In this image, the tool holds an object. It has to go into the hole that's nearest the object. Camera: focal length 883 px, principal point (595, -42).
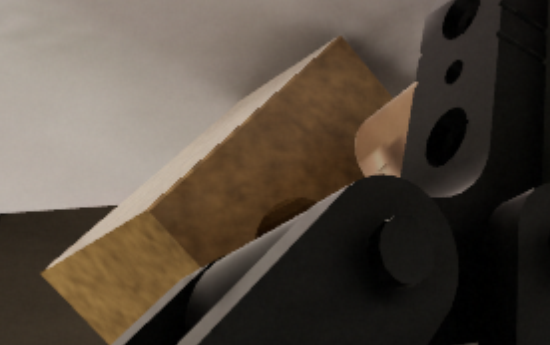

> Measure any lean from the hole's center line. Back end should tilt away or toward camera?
toward
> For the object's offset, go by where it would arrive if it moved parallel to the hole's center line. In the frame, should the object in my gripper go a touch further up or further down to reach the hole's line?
down
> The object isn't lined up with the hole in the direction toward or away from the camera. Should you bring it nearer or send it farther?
Nearer
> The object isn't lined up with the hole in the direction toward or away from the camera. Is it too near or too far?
Too far
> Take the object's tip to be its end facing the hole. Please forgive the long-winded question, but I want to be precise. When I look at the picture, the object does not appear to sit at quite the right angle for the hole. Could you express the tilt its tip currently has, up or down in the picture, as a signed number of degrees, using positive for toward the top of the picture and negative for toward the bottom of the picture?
-7°
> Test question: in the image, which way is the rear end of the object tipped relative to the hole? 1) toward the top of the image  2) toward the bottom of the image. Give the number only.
1
